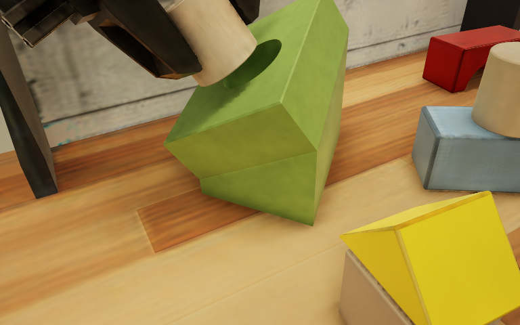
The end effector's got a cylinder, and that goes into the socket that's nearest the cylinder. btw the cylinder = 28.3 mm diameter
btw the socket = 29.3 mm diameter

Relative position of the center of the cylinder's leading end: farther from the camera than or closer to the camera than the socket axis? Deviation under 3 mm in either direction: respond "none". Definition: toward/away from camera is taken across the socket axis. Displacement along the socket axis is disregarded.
Closer

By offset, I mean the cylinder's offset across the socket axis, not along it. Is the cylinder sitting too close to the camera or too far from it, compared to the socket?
Too close

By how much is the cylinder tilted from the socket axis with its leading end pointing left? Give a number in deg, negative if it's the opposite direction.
+2

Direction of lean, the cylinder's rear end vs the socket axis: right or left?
Right

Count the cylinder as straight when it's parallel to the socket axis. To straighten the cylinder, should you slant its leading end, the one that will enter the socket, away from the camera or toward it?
away

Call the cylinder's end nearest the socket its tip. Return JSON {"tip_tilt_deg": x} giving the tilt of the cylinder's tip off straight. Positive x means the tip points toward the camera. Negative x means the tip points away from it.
{"tip_tilt_deg": 4}
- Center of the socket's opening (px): (251, 63)
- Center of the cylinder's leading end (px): (228, 63)
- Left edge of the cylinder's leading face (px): (200, 85)
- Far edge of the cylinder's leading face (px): (223, 56)
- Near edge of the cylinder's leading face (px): (233, 71)
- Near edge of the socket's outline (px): (260, 73)
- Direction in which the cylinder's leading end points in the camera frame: [0.56, 0.68, 0.47]
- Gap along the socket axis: 7.6 mm
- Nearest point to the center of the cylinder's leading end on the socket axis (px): (240, 48)
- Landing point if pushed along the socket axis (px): (239, 78)
